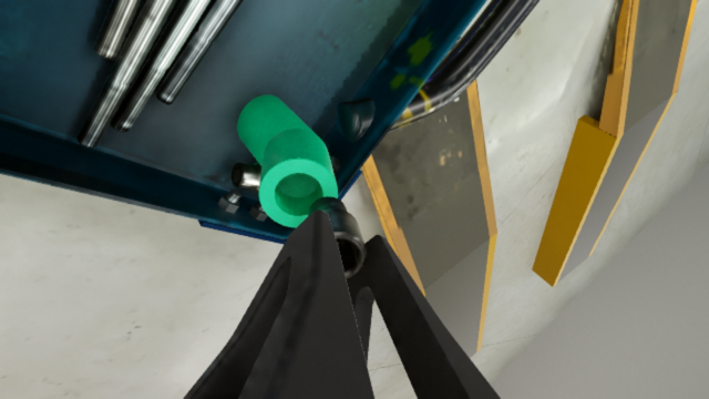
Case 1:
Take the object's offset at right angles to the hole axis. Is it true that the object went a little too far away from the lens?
No
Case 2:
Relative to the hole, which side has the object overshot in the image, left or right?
Right
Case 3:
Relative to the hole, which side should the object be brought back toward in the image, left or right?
Left
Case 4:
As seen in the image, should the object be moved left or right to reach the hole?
Left
